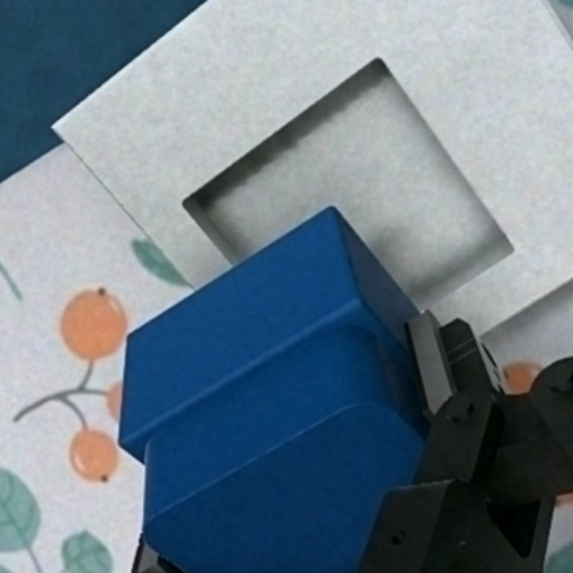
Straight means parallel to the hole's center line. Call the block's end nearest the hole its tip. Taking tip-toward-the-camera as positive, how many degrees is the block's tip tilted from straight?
14 degrees
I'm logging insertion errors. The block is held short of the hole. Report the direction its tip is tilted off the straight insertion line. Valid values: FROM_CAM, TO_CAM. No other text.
TO_CAM
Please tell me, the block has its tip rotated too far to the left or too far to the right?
Too far to the left.
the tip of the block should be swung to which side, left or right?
right
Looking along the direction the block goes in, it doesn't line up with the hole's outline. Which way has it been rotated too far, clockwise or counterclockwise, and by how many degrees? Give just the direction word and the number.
clockwise 2
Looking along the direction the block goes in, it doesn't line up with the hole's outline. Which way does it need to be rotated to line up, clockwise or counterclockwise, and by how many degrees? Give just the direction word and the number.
counterclockwise 2
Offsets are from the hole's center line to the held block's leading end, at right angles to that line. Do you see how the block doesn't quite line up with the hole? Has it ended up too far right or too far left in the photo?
It's ended up too far left.
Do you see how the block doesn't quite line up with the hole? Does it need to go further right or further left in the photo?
It needs to go further right.
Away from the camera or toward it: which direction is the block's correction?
Toward the camera.
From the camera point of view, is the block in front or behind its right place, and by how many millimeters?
Behind, 28.0 mm
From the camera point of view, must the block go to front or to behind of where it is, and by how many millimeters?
To front, 28.0 mm
